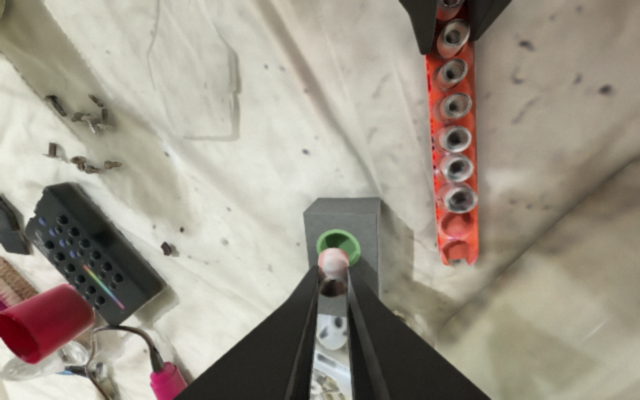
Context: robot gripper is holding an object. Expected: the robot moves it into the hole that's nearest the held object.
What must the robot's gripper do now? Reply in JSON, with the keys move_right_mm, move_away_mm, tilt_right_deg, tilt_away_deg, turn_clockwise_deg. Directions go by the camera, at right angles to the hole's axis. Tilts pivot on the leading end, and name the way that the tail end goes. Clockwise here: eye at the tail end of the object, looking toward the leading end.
{"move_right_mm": 0.0, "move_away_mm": 0.2, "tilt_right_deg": -17, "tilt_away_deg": -10, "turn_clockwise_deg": 0}
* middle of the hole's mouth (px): (337, 249)
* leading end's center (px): (333, 258)
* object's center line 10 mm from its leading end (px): (333, 275)
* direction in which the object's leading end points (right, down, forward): [0.05, -0.54, 0.84]
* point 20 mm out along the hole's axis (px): (328, 271)
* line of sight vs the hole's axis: 31°
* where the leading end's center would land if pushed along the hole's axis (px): (338, 248)
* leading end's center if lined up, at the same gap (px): (333, 259)
